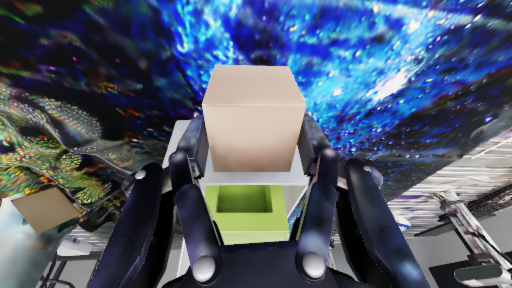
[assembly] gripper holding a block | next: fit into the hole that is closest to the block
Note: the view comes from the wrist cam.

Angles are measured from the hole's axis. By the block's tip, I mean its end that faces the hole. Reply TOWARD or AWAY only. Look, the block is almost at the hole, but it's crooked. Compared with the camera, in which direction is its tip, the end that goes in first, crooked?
TOWARD
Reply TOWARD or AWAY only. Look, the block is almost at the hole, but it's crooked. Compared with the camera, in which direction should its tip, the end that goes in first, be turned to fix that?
AWAY
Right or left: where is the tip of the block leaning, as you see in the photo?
right
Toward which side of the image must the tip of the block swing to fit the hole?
Left
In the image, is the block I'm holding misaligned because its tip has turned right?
Yes
